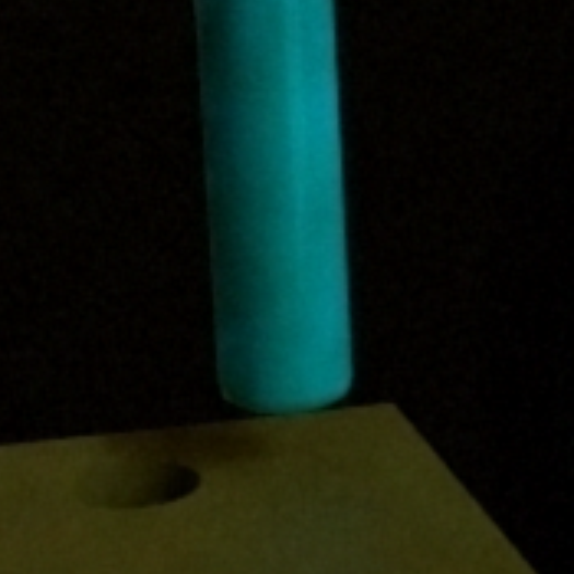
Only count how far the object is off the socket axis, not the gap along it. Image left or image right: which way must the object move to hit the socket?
Image left
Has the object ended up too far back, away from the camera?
Yes
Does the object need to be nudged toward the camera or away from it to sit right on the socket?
Toward it
